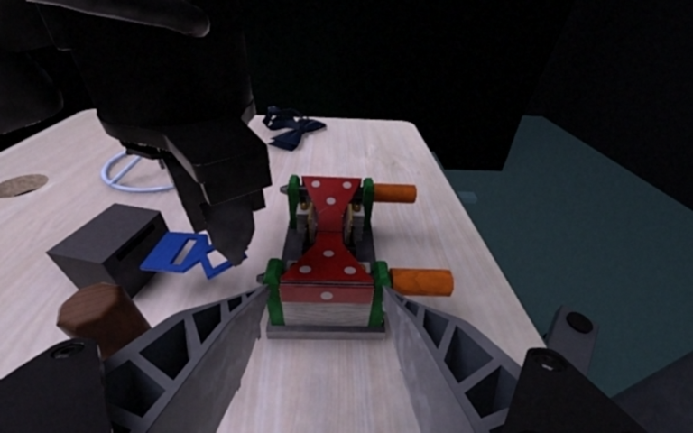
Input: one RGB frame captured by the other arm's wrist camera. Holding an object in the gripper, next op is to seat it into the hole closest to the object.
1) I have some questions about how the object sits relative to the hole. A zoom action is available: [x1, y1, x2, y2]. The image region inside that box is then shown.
[80, 110, 290, 320]
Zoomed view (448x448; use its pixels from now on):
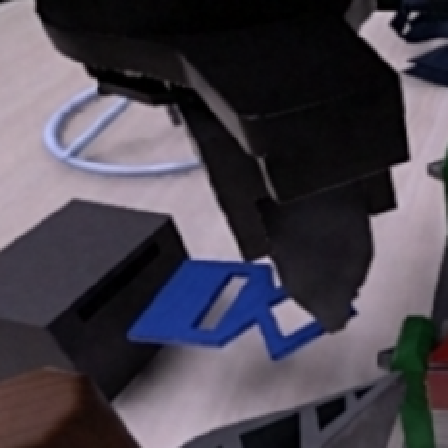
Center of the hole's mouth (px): (122,279)
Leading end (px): (160,297)
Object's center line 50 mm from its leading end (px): (287,307)
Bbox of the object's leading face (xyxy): [125, 258, 191, 340]
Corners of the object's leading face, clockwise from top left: (186,258), (191,263), (131,340), (125,335)
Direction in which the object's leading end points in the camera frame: [-0.98, -0.04, 0.20]
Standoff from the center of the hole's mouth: 18.6 mm
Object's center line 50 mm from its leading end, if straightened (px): (294,322)
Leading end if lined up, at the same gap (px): (169,288)
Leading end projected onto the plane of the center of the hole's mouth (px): (112,288)
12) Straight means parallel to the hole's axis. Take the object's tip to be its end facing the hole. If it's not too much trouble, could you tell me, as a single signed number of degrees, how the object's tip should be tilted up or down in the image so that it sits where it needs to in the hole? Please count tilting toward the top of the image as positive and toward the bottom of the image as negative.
+5°
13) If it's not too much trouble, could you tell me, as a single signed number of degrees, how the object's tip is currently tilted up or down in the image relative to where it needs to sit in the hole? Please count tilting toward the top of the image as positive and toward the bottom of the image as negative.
-5°
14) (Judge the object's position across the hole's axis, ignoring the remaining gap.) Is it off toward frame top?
No
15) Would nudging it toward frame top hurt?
No
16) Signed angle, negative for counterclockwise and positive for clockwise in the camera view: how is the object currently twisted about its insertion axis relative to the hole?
-8°
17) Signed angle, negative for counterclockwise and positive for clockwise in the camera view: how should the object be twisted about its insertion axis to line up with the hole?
8°
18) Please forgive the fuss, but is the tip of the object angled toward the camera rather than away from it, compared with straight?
No
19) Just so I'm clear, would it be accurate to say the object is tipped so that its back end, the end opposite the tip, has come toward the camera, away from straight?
Yes
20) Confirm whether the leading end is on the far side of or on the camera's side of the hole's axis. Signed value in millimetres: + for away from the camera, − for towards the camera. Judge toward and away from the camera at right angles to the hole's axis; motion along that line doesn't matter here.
-2.9
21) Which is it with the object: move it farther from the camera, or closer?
Move it farther from the camera, 2.9 mm.
